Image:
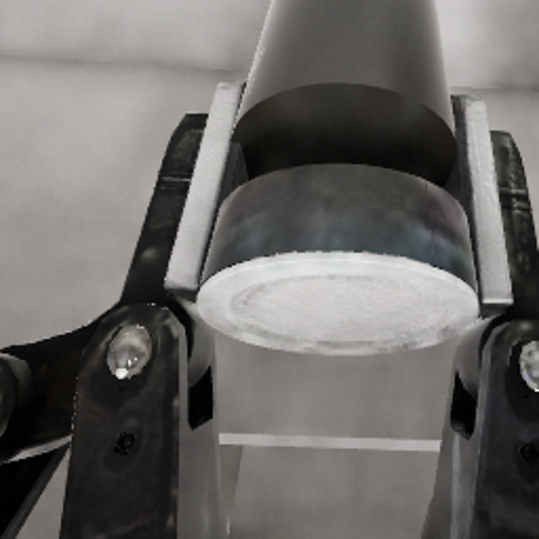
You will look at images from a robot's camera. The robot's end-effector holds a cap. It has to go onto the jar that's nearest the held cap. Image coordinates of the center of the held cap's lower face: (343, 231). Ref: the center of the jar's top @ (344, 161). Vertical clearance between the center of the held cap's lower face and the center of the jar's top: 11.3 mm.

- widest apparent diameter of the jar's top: 229 px
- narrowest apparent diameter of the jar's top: 134 px
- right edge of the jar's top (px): (457, 167)
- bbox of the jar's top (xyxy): [229, 83, 458, 217]
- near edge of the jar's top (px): (349, 82)
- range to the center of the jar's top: 8.5 cm
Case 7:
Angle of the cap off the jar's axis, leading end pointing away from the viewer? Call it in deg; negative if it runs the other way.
-1
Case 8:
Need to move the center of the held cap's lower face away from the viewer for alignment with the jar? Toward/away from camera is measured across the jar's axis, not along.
no
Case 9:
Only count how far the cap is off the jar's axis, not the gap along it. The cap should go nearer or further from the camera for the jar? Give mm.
Nearer, 3.4 mm.
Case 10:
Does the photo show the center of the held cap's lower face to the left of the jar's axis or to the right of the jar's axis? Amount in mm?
right, 0.7 mm
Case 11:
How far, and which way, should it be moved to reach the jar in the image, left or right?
0.7 mm left
